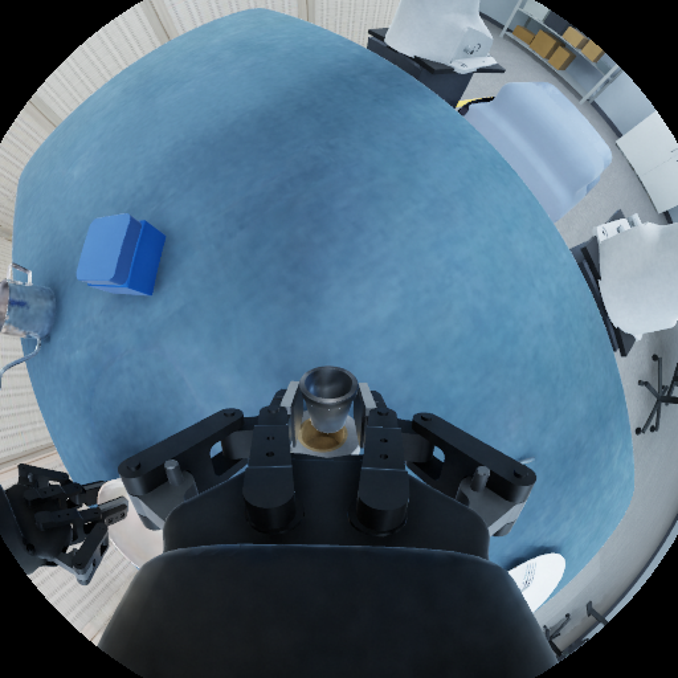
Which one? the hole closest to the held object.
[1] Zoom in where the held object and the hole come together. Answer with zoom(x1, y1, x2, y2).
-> zoom(250, 330, 390, 470)
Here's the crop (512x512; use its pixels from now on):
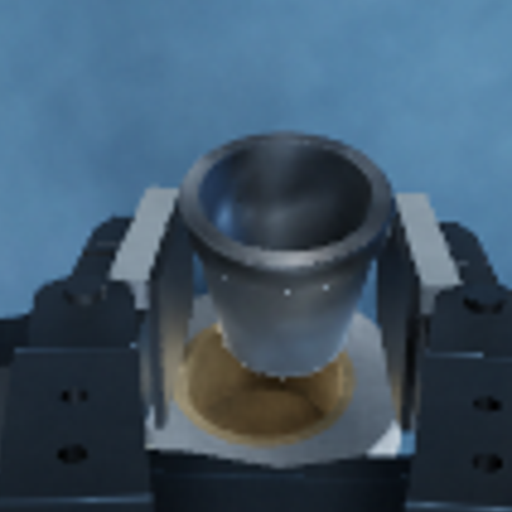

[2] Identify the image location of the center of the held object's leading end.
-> (284, 334)

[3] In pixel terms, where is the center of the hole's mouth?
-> (263, 376)

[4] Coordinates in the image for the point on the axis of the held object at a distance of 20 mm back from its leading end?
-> (285, 247)

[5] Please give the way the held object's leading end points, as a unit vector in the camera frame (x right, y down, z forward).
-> [-0.03, 0.87, 0.50]

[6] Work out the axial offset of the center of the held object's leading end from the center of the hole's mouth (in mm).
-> 10.6

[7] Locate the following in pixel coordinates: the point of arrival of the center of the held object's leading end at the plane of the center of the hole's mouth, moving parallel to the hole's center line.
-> (284, 377)

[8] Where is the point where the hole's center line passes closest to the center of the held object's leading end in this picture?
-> (263, 334)

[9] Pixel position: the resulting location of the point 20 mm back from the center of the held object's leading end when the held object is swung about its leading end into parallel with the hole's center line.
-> (286, 243)
